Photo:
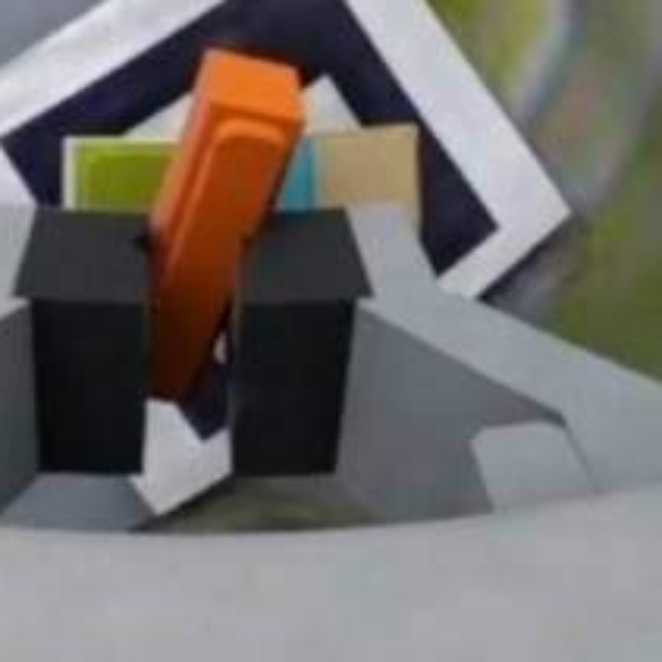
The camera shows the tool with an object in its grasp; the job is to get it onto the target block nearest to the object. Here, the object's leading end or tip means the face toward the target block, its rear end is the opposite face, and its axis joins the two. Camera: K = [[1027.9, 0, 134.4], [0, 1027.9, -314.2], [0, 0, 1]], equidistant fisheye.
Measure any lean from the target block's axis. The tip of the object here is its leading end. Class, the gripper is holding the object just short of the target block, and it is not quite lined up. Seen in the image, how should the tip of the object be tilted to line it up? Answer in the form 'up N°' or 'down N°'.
down 29°
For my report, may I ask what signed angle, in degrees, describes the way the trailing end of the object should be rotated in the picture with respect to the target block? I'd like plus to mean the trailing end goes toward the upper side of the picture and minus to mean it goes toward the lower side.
+29°
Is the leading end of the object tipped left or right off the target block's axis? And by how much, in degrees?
right, 8 deg
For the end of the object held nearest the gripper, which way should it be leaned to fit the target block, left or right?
right
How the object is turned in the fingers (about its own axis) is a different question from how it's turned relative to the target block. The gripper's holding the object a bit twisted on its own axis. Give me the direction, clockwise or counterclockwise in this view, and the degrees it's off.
Clockwise, 15°
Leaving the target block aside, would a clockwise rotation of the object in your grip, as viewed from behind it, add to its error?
Yes
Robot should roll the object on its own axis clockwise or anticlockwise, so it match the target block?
anticlockwise
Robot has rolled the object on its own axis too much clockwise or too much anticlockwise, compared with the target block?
clockwise
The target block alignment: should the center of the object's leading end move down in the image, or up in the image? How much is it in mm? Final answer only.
down, 2.1 mm
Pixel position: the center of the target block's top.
(152, 214)
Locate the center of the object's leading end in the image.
(199, 207)
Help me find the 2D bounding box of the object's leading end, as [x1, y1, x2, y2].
[112, 48, 295, 339]
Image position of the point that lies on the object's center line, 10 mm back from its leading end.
(201, 271)
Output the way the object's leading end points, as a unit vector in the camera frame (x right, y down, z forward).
[0.04, -0.08, 1.00]
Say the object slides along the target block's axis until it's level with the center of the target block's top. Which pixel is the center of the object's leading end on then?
(172, 195)
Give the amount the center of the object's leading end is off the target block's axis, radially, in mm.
3.0 mm
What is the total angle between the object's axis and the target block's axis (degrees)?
30 deg
